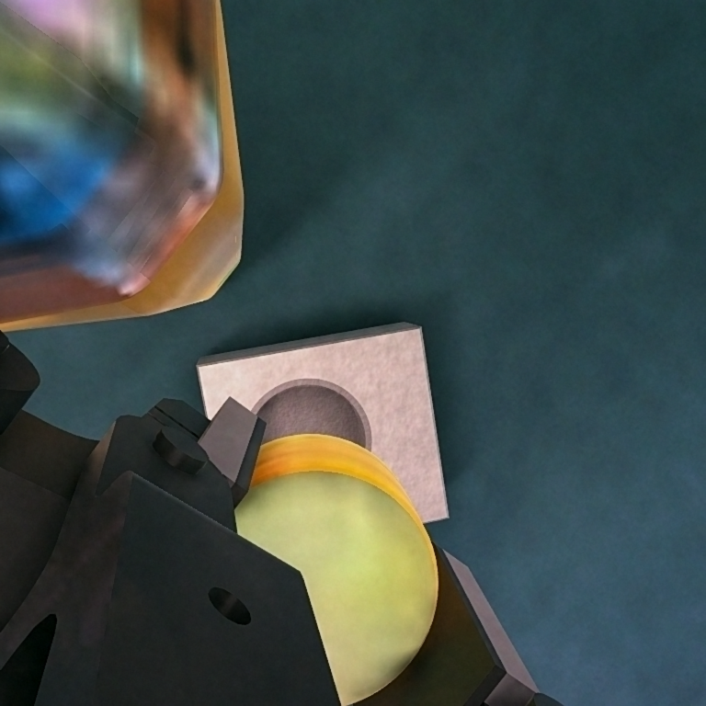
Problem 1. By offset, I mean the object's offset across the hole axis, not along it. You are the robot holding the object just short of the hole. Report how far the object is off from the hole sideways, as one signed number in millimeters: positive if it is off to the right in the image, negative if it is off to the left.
-9.7 mm
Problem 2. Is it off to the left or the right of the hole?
left
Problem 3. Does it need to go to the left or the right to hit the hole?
right
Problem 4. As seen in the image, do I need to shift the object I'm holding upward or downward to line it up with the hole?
downward
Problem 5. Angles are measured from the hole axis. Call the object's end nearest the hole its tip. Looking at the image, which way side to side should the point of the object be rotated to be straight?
Left
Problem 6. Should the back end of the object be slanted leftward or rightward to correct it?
It should be slanted rightward.
